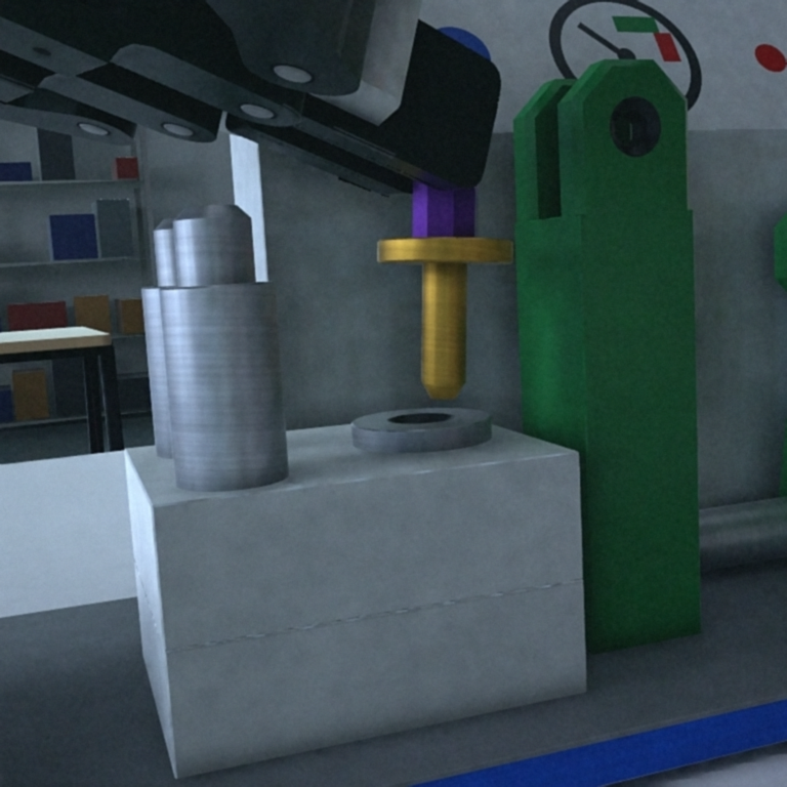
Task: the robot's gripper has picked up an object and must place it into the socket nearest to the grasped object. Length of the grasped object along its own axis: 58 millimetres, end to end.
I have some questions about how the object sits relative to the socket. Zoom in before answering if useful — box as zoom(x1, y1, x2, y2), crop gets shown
zoom(340, 200, 570, 430)
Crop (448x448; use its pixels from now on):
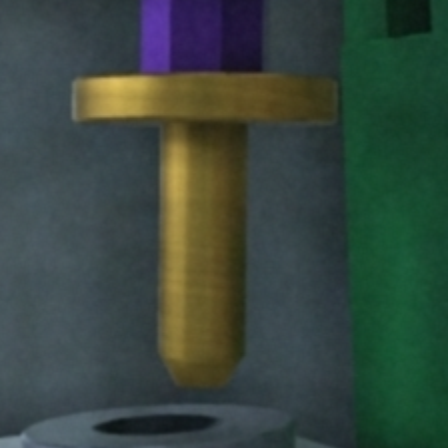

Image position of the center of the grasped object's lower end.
(201, 385)

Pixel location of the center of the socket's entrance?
(157, 424)

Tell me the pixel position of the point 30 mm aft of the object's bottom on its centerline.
(205, 57)

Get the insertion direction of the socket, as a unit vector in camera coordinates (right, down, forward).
[0.06, 0.99, 0.13]

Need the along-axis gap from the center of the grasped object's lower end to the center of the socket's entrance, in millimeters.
4.3 mm

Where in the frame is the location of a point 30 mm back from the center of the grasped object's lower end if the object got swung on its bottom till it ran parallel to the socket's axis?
(184, 57)

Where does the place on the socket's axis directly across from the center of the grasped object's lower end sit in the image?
(154, 380)

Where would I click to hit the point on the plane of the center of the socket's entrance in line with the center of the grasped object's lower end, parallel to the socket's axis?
(203, 430)

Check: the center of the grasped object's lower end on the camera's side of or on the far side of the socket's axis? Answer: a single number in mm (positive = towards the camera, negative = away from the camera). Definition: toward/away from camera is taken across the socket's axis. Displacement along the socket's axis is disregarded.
5.0

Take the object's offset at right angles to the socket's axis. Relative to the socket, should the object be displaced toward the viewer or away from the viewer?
Away from the viewer

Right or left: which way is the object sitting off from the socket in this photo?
right

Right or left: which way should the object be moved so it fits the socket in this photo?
left

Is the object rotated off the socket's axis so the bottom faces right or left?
left

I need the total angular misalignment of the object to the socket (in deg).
4°
